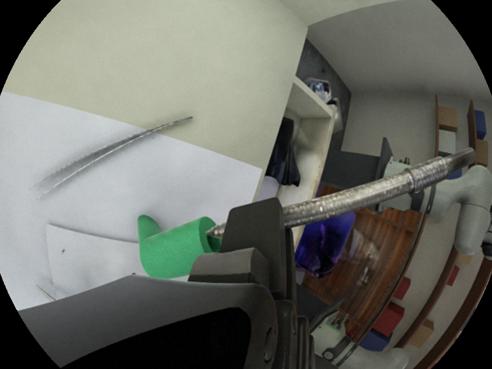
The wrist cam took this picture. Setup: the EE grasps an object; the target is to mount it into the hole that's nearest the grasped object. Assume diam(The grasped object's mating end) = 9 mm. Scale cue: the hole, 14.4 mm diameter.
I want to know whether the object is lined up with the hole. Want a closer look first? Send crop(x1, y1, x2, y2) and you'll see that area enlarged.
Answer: crop(160, 200, 260, 300)
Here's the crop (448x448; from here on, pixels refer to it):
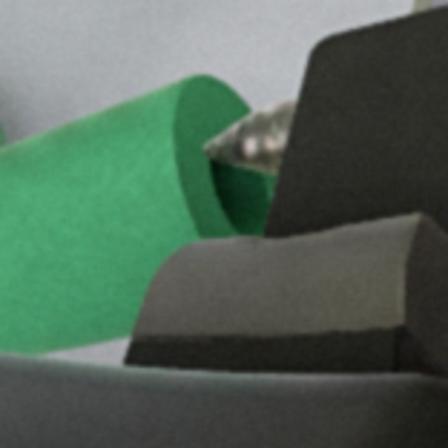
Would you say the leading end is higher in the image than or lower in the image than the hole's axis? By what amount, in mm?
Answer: 5.2 mm higher
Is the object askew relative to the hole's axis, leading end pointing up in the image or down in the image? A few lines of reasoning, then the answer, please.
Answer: Leading end at [206, 151]
10 mm back along its center line: [285, 137]
If it were straight, that would be at [286, 123]
The difference has a component of 13.7 px down in the image
At about 9.55 px/mm, that's 13.7 / 9.55 = 1.4 mm
Its rear end leans asin(1.4 / 10) = 8° that way, so its leading end points up in the image
Answer: up
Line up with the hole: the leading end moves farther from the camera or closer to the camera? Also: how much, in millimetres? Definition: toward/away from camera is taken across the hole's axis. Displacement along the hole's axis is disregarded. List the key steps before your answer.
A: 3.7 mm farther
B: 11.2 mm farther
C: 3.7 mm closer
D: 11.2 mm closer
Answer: Leading end at [206, 151], hole at [241, 186]
Gap along the axis ≈ 2.7 mm
Pushed straight in, it lands at [186, 158]
Its miss has a component of 42.6 px closer to the camera
Scale that way ≈ 3.81 px/mm
Offset = 42.6 / 3.81 = 11.2 mm
Answer: B
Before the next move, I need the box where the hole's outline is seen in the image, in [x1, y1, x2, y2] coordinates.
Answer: [209, 131, 270, 242]
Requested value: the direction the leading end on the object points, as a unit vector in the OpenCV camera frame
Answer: [-0.92, 0.26, 0.31]
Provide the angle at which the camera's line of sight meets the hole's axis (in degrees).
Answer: 65
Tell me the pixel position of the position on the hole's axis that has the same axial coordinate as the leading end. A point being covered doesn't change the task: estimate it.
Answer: [260, 180]
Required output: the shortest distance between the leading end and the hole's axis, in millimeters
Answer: 12.3
